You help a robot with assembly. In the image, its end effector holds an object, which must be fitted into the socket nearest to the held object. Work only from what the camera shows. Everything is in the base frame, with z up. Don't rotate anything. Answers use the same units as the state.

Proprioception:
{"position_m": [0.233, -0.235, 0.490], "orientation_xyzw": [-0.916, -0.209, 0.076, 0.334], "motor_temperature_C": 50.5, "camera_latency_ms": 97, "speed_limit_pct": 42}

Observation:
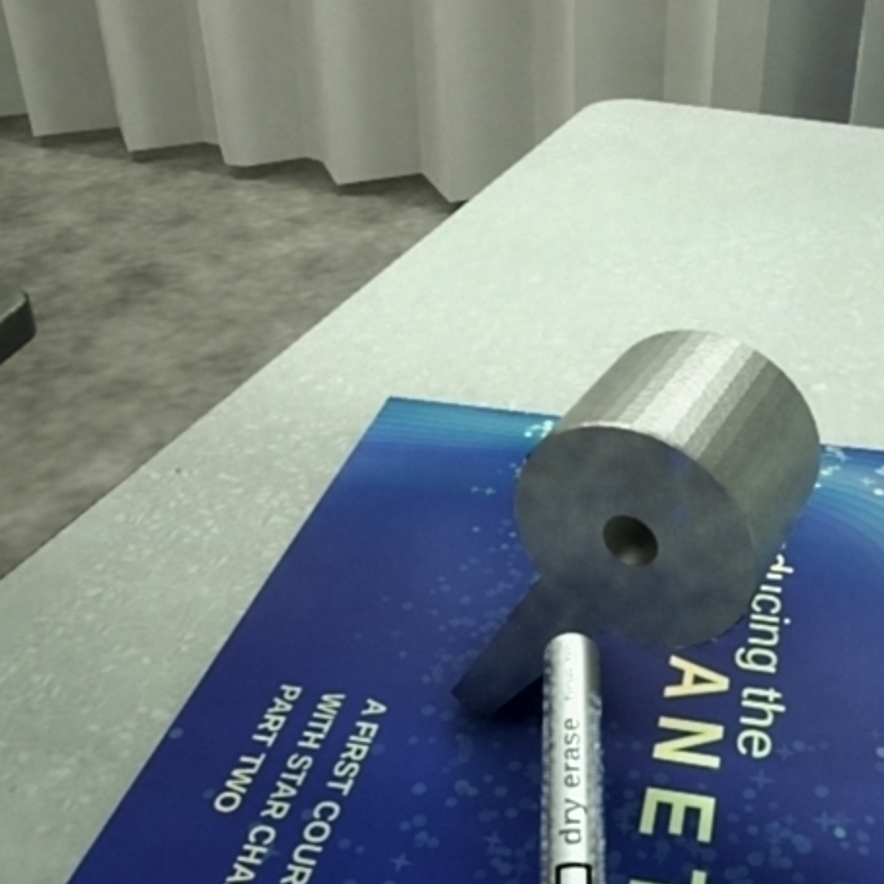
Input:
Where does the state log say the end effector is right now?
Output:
[0.233, -0.235, 0.490]
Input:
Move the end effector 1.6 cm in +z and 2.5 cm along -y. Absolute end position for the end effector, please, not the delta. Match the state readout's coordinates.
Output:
[0.233, -0.260, 0.506]
